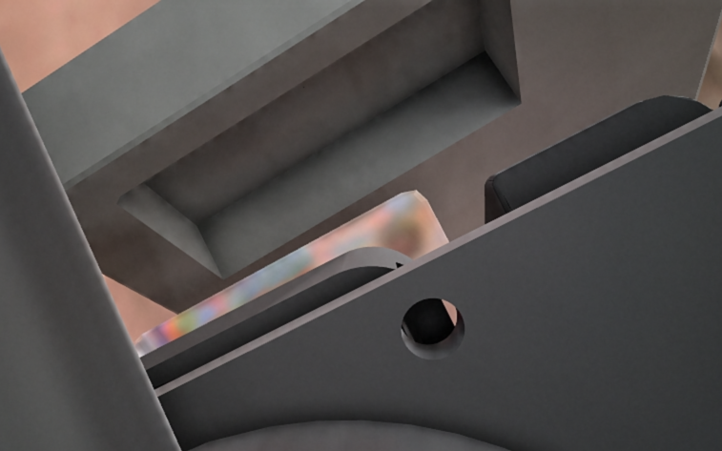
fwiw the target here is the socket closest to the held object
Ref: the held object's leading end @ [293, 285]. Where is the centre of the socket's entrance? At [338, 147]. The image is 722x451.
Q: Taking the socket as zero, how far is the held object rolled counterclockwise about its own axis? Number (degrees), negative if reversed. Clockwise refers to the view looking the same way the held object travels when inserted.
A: -1

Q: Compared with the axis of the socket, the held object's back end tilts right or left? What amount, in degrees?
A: Left, 1 degree

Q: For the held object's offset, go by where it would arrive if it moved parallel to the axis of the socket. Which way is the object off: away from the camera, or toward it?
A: away

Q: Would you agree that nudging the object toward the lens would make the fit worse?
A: No

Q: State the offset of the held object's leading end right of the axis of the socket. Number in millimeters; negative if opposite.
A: -16.9

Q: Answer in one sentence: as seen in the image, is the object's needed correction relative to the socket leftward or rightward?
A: Its needed correction is rightward.

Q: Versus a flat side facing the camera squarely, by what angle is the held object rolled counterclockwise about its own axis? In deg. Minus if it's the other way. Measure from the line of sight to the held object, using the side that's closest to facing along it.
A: 7

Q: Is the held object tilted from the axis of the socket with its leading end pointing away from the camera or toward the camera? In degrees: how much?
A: Toward, 5 degrees

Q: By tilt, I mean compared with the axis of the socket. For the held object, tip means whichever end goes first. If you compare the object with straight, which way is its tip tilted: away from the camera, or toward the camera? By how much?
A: Toward the camera, 5 degrees

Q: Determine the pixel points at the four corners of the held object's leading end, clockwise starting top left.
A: [126, 340], [413, 181], [434, 238], [203, 363]

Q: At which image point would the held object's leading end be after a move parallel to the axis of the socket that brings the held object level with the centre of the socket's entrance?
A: [287, 274]
